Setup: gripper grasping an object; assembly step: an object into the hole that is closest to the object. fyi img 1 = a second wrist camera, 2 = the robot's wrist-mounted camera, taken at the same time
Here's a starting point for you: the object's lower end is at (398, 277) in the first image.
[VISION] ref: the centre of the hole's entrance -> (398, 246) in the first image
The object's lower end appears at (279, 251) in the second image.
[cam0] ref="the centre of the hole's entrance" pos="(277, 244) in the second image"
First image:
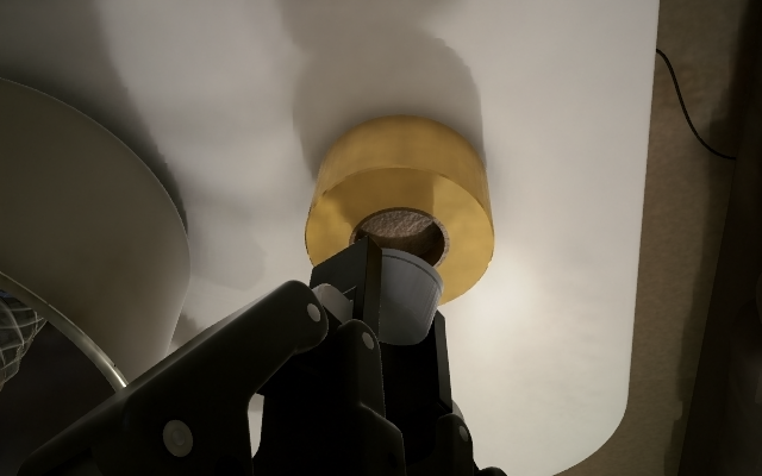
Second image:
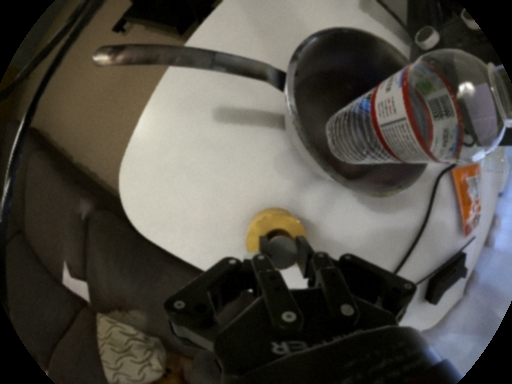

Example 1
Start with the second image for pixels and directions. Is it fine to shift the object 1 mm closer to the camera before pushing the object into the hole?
No. Swing the object's rear end 6.9° left and 19.3° farther from the camera, pivoting on its leading end. Then make that move, and push it straight in.
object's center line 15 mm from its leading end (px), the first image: (381, 317)
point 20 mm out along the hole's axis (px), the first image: (396, 288)
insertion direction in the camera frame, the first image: [0.06, -0.63, 0.77]
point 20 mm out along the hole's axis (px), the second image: (280, 252)
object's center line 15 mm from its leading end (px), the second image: (282, 252)
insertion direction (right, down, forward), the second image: [-0.01, -0.12, 0.99]
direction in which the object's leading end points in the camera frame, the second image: [-0.03, 0.24, 0.97]
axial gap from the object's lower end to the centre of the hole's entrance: 16 mm
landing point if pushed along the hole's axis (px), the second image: (277, 245)
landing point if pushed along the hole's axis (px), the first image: (400, 244)
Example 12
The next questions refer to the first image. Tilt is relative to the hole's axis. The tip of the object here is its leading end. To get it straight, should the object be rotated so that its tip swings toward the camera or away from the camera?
Away from the camera
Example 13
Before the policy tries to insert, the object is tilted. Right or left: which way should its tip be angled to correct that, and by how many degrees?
Left, 16.0 degrees
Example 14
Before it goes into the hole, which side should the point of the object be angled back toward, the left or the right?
It should be angled back toward the left.
